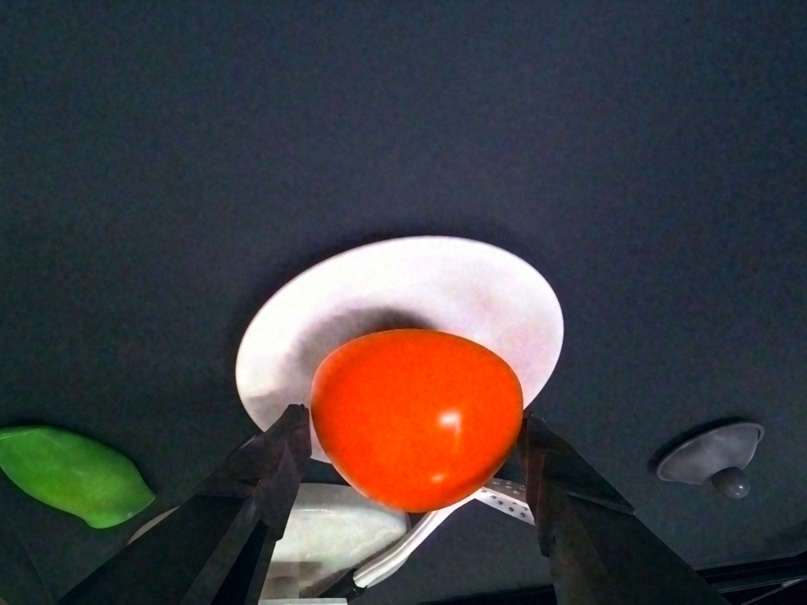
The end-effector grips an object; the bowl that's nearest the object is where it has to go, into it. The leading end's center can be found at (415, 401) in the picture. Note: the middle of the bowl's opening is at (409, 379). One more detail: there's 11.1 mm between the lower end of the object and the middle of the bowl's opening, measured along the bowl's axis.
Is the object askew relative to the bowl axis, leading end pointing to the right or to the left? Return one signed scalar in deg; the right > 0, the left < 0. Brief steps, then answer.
Leading end at (415, 401)
20 mm back along its center line: (412, 470)
If it were straight, that would be at (431, 468)
The difference has a component of 19.4 px to the left
At about 4.14 px/mm, that's 19.4 / 4.14 = 4.7 mm
Its rear end leans asin(4.7 / 20) = 14° that way, so its leading end points to the right
=> 14

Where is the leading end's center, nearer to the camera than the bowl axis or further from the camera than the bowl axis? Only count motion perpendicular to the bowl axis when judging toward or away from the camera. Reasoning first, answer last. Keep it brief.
Leading end at (415, 401), bowl at (409, 379)
Gap along the axis ≈ 11.1 mm
Pushed straight in, it lands at (408, 370)
Its miss has a component of 8.4 px nearer to the camera
Scale that way ≈ 2.09 px/mm
Offset = 8.4 / 2.09 = 4.0 mm
=> nearer
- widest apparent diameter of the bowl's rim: 304 px
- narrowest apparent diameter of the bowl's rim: 193 px
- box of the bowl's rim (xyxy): [253, 256, 550, 457]
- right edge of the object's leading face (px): (522, 396)
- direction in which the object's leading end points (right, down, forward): [0.06, -0.65, 0.75]
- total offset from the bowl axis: 4.0 mm
